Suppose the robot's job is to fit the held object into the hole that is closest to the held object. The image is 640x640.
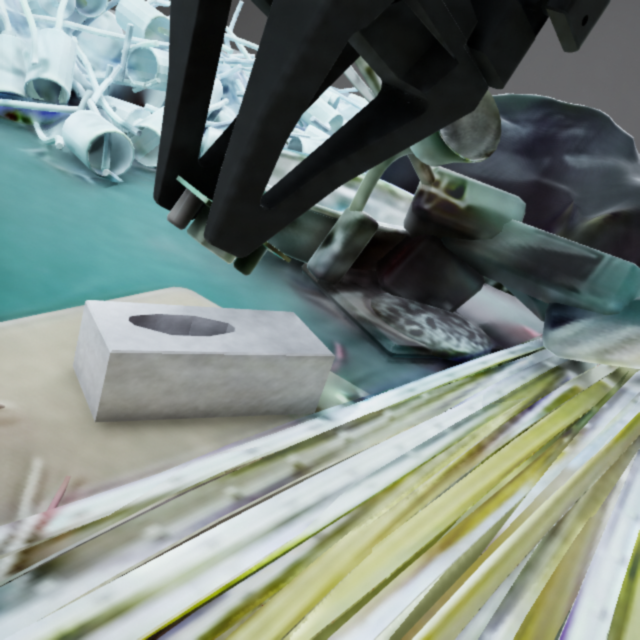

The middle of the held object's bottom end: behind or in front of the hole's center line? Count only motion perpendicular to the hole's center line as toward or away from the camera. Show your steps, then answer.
Bottom at (208, 250), hole at (184, 325)
Gap along the axis ≈ 21.1 mm
Pushed straight in, it lands at (190, 317)
Its miss has a component of 8.5 px away from the viewer
Scale that way ≈ 1.52 px/mm
Offset = 8.5 / 1.52 = 5.6 mm
Answer: Behind
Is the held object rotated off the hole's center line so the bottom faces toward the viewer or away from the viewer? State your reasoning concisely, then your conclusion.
If it were straight, the held object would be seen about 71° from end-on
It's seen about 91° from end-on
Its rear end leans 91 - 71 = 20° away from the viewer, so its bottom points toward the viewer
Answer: Toward
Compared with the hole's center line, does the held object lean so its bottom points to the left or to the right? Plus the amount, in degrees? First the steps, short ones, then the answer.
Bottom at (208, 250)
10 mm back along its center line: (228, 220)
If it were straight, that would be at (217, 216)
The difference has a component of 11.9 px to the right
At about 3.73 px/mm, that's 11.9 / 3.73 = 3.2 mm
Its rear end leans asin(3.2 / 10) = 19° that way, so its bottom points to the left
Answer: Left, 19°
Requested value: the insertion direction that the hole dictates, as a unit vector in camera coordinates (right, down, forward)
[-0.30, 0.88, 0.38]
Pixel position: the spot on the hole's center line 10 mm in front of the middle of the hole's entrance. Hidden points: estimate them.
(192, 293)
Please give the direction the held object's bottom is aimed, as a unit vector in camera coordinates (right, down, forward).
[-0.55, 0.83, -0.02]
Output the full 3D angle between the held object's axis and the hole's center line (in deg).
27°
